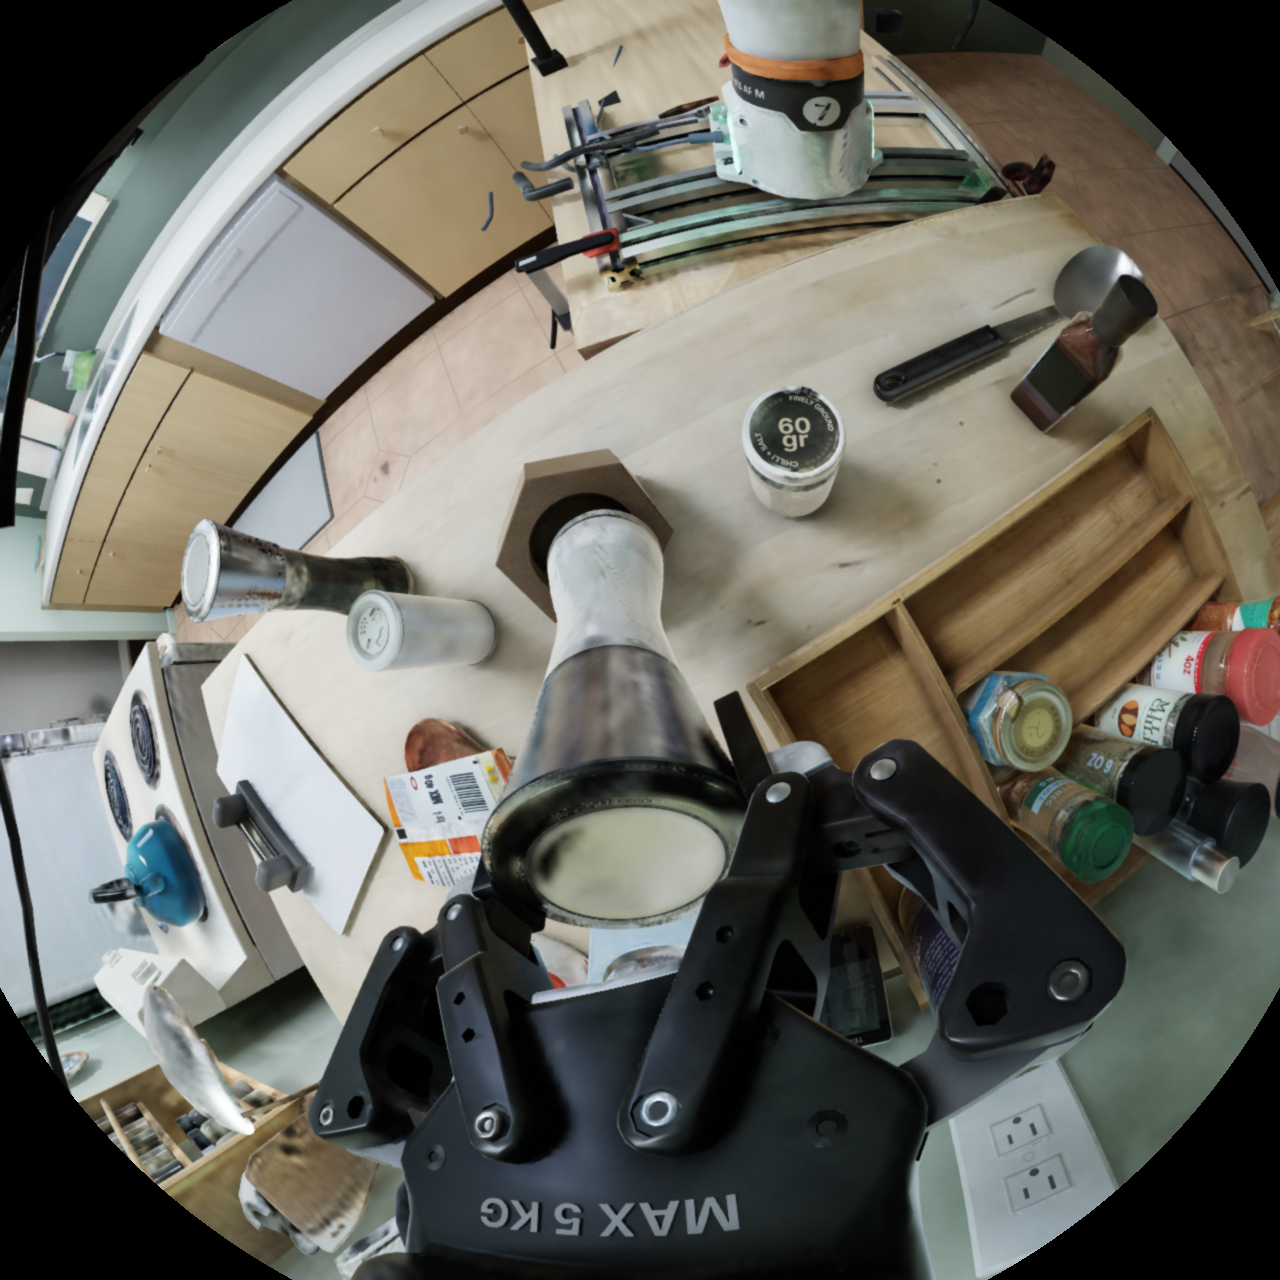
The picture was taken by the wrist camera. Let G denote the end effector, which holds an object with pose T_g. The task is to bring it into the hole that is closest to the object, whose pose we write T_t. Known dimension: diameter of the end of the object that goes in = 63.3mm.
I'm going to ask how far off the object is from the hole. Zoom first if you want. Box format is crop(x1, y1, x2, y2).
crop(410, 430, 960, 980)
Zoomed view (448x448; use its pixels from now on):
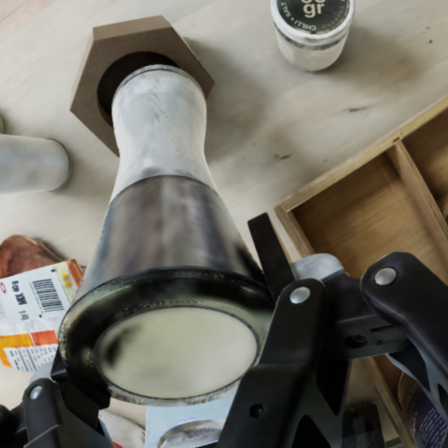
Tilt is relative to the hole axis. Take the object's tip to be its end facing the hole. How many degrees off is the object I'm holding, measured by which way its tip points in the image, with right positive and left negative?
6.4°
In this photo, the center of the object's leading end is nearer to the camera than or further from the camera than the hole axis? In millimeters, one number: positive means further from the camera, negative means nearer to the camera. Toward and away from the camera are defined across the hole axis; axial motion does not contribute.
7.2
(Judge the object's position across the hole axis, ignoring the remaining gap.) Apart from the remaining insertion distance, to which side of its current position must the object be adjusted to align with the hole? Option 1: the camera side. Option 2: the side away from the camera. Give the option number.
1
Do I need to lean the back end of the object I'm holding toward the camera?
No.
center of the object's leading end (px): [159, 110]
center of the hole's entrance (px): [142, 95]
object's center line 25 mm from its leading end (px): [159, 124]
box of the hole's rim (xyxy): [96, 51, 187, 136]
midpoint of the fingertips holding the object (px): [176, 271]
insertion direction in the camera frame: [-0.22, -0.53, 0.82]
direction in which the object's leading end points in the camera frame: [-0.08, -0.48, 0.87]
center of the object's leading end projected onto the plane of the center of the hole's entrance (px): [155, 101]
